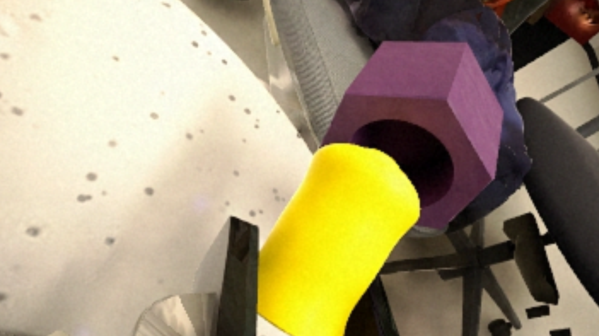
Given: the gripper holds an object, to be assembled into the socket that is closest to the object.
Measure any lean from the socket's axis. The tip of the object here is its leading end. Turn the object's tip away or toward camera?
away
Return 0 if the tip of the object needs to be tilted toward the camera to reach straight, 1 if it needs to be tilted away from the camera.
1
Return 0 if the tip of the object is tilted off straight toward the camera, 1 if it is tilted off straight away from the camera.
0
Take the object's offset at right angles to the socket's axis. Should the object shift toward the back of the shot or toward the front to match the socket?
Toward the back
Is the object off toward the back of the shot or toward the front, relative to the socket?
Toward the front
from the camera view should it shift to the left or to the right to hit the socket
to the right
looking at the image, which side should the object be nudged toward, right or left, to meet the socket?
right
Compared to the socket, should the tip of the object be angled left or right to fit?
Left.
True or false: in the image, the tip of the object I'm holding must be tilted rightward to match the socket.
False
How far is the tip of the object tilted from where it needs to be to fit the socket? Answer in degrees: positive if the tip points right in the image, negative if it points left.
+7.6°
